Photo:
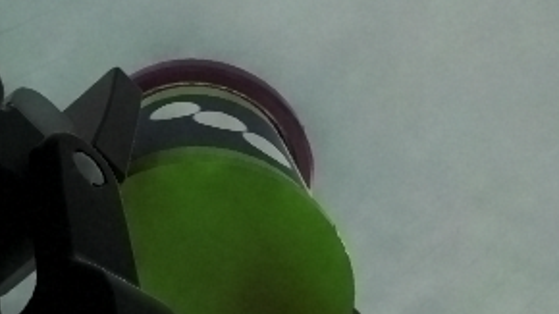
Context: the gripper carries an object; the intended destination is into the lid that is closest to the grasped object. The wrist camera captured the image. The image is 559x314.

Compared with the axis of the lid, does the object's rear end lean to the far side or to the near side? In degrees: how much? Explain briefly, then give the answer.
Leading end at (197, 163)
30 mm back along its center line: (195, 237)
If it were straight, that would be at (186, 237)
The difference has a component of 1.5 px to the near side
At about 5.08 px/mm, that's 1.5 / 5.08 = 0.3 mm
Its rear end leans asin(0.3 / 30) = 1° that way, so its leading end points to the far side
Answer: Near side, 1°
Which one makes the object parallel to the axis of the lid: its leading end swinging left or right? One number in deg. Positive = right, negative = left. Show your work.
Leading end at (197, 163)
30 mm back along its center line: (195, 237)
If it were straight, that would be at (186, 237)
The difference has a component of 9.6 px right
At about 5.7 px/mm, that's 9.6 / 5.7 = 1.7 mm
Its rear end leans asin(1.7 / 30) = 3° that way, so its leading end points left
Answer: 3
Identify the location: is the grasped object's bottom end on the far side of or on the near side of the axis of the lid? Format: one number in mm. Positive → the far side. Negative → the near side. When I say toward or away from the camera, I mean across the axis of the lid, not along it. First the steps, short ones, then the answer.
Leading end at (197, 163), lid at (197, 173)
Gap along the axis ≈ 4.9 mm
Pushed straight in, it lands at (199, 153)
Its miss has a component of 19.2 px to the near side
Scale that way ≈ 4.22 px/mm
Offset = 19.2 / 4.22 = 4.5 mm
Answer: -4.5
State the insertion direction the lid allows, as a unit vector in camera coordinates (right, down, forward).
[0.03, -0.27, 0.96]
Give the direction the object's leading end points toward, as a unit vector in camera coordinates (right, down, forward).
[-0.02, -0.27, 0.96]
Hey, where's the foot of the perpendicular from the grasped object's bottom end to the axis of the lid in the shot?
(196, 183)
